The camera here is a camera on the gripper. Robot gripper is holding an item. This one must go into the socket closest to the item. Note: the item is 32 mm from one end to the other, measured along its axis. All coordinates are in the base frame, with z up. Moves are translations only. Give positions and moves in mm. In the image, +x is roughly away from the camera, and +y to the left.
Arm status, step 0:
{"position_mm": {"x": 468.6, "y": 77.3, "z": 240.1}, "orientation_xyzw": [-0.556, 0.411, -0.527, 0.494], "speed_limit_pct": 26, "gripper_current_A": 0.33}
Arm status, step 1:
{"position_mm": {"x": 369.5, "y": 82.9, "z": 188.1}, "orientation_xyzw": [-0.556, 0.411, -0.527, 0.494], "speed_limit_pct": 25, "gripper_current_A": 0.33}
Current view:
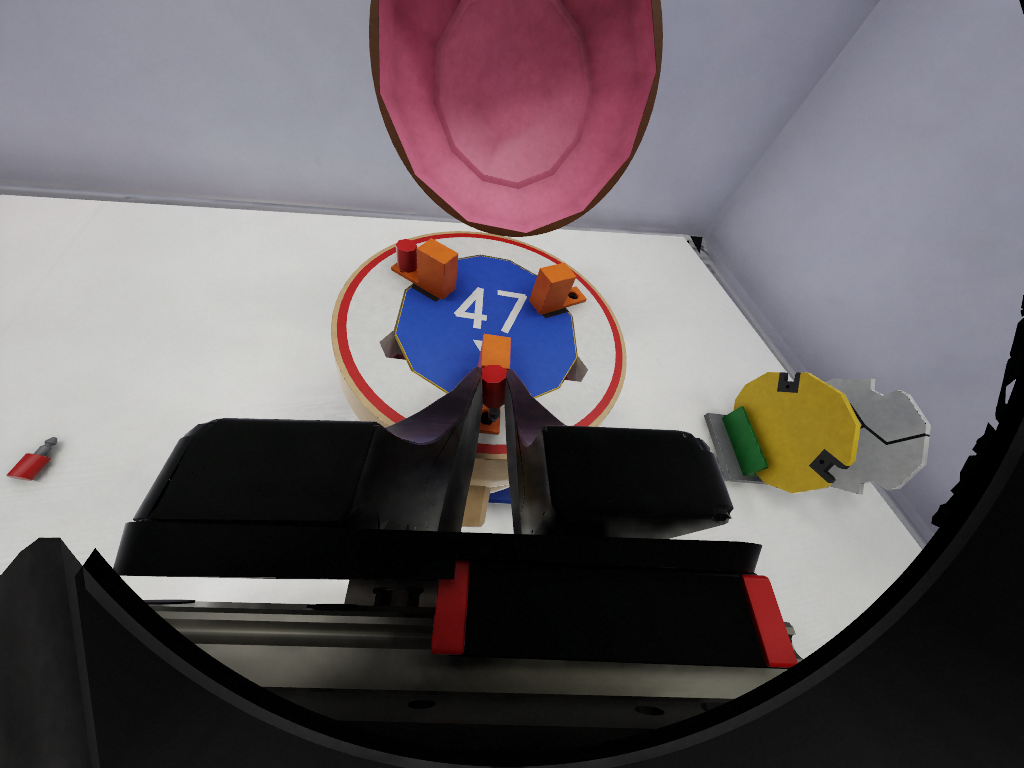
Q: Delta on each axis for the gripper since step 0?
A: {"x": -99.1, "y": 5.6, "z": -52.0}

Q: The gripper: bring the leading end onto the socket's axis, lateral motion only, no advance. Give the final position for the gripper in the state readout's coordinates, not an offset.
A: {"x": 371.9, "y": 86.7, "z": 188.1}

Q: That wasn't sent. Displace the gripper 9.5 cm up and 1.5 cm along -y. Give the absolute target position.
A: {"x": 369.5, "y": 67.9, "z": 283.1}
